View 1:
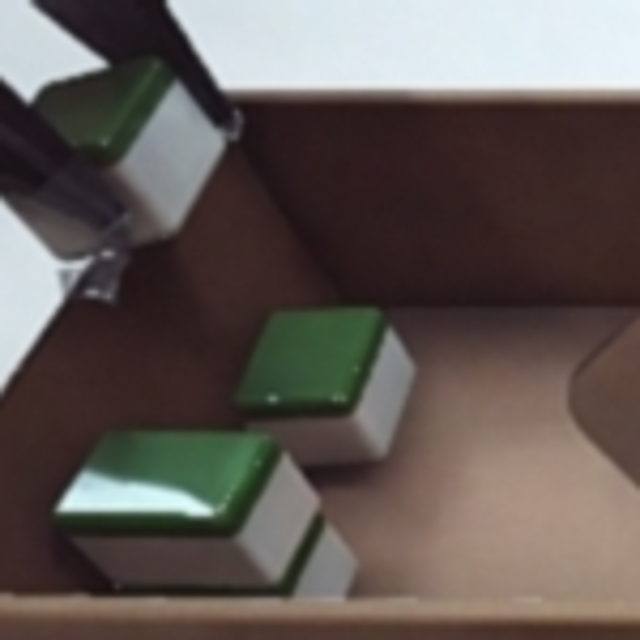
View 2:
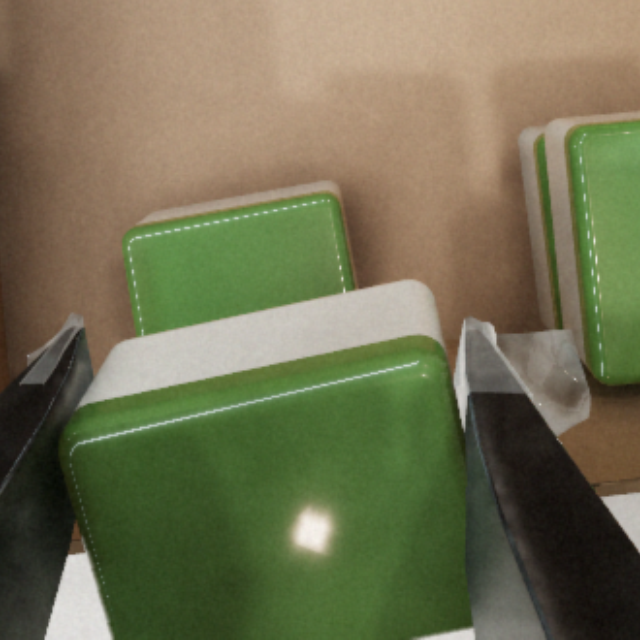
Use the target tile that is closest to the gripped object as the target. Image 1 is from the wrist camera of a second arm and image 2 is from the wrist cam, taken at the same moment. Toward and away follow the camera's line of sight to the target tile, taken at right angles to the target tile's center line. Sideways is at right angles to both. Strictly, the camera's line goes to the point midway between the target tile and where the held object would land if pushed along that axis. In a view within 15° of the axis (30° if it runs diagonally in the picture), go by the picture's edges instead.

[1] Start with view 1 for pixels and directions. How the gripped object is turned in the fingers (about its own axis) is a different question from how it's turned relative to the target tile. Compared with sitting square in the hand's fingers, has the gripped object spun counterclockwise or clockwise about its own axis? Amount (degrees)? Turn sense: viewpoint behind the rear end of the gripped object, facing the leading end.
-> Counterclockwise, 13 degrees
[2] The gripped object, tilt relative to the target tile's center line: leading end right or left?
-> Right
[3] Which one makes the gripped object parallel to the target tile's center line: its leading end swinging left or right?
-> Left
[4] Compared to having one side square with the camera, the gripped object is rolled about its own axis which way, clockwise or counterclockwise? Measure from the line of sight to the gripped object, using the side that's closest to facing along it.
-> Clockwise
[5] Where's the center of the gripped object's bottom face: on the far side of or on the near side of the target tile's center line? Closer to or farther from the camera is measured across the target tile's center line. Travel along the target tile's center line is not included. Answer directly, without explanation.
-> Near side
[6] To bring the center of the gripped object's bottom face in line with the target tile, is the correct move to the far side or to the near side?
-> Far side
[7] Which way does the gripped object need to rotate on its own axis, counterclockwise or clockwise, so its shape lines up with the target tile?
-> Clockwise
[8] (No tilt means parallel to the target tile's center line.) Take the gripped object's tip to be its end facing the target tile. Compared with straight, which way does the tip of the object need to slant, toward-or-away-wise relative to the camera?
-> Away from the camera
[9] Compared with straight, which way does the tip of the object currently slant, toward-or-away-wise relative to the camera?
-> Toward the camera
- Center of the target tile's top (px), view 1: (304, 353)
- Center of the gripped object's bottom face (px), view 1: (149, 206)
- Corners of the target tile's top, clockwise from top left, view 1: (269, 308), (380, 303), (341, 400), (224, 405)
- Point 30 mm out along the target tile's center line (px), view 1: (233, 247)
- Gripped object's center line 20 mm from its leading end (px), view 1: (75, 118)
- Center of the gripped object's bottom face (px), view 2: (295, 416)
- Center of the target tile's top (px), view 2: (241, 296)
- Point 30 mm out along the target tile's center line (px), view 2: (217, 351)
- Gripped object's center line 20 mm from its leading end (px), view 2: (280, 524)
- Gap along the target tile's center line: 47.9 mm
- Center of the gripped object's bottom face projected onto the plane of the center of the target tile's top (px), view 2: (310, 309)
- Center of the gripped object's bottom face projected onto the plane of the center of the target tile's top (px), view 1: (275, 382)
